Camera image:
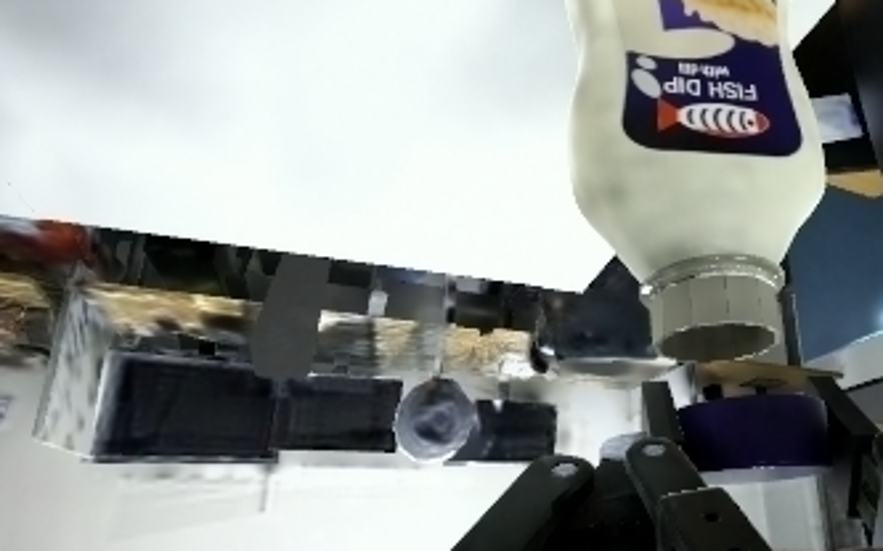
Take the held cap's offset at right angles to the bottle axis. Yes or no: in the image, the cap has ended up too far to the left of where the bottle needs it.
No
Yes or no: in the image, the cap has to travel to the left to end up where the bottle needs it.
Yes
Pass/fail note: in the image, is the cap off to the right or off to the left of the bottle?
Off to the right
